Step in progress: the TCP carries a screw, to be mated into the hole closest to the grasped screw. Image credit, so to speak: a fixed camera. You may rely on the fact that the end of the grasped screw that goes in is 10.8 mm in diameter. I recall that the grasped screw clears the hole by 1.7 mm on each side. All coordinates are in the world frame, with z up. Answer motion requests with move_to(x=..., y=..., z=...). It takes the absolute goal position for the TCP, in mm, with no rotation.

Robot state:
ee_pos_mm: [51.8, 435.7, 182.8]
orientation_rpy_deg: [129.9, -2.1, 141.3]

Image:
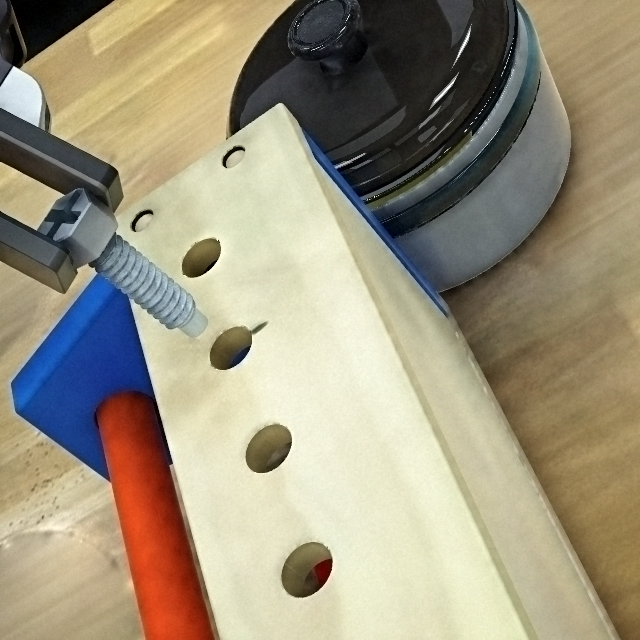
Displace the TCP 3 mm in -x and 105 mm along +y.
move_to(x=48.8, y=540.7, z=182.8)
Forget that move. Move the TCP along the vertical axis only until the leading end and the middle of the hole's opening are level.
move_to(x=51.8, y=435.7, z=164.3)
